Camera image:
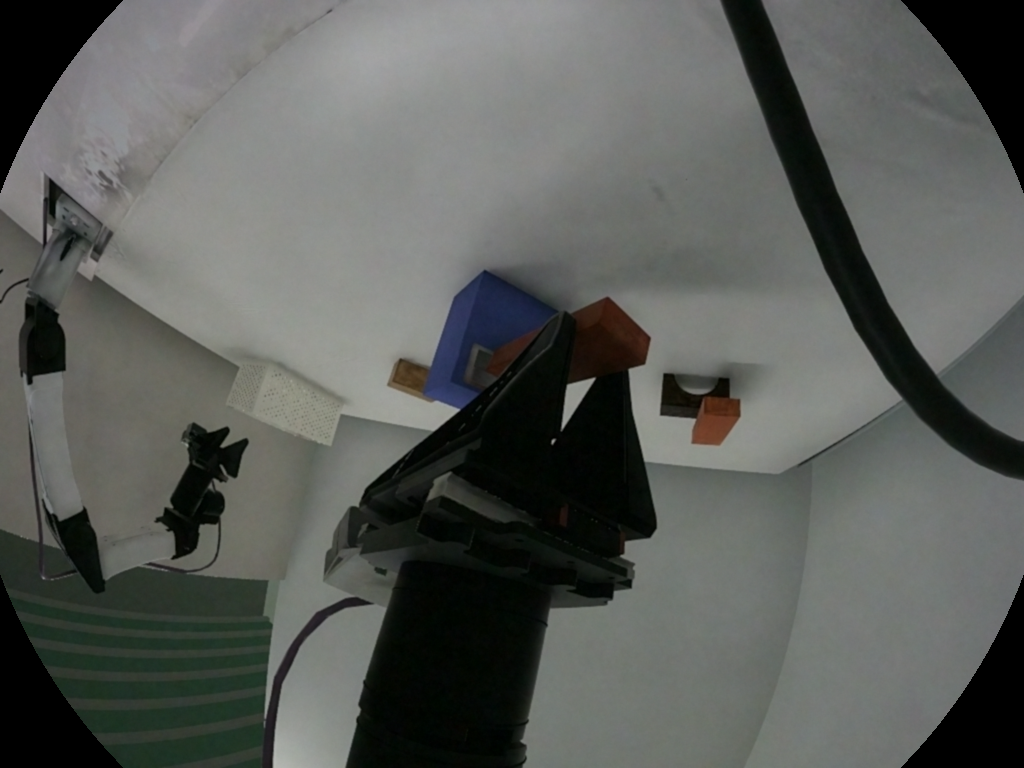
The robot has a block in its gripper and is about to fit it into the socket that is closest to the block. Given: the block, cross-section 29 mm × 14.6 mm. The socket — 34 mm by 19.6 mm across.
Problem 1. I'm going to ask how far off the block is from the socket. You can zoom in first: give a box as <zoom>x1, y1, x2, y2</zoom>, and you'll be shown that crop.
<zoom>410, 280, 670, 540</zoom>
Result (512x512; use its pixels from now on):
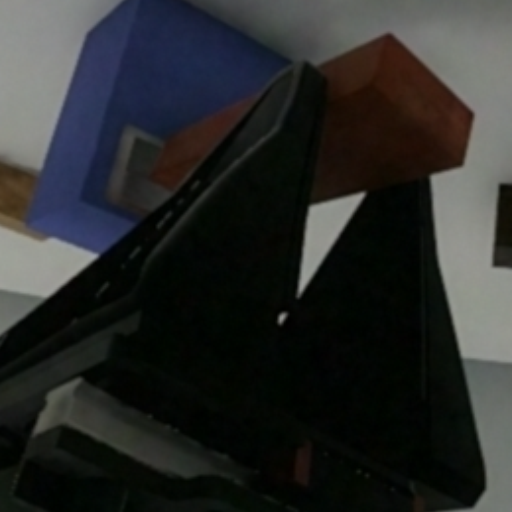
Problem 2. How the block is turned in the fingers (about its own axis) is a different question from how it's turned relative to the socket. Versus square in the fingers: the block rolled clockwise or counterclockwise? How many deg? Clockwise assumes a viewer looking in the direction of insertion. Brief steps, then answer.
Across its leading end, its midline runs from x=156, y=156 to x=233, y=208
Square in the fingers, that would run from x=157, y=155 to x=232, y=210
So it's rolled about 2° counterclockwise
Answer: counterclockwise, 2°
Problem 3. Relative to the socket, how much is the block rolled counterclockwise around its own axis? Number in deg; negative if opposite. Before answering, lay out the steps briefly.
Across its leading end, its midline runs from x=156, y=156 to x=233, y=208
Matched to the socket, that would run from x=154, y=164 to x=235, y=201
So it's rolled about 10° clockwise
Answer: -10
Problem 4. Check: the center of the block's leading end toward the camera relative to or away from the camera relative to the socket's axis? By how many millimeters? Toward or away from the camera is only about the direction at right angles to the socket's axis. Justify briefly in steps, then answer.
Leading end at x=195, y=183, socket at x=176, y=187
Gap along the axis ≈ 4.9 mm
Pushed straight in, it lands at x=187, y=186
Its miss has a component of 10.7 px away from the camera
Scale that way ≈ 2.83 px/mm
Offset = 10.7 / 2.83 = 3.8 mm
Answer: away, 3.8 mm
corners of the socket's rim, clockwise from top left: x=135, y=135, x=229, y=179, x=216, y=238, x=117, y=197
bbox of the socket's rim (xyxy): [117, 135, 229, 238]
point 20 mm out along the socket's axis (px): x=213, y=173
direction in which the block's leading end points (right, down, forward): [-0.54, 0.17, 0.83]
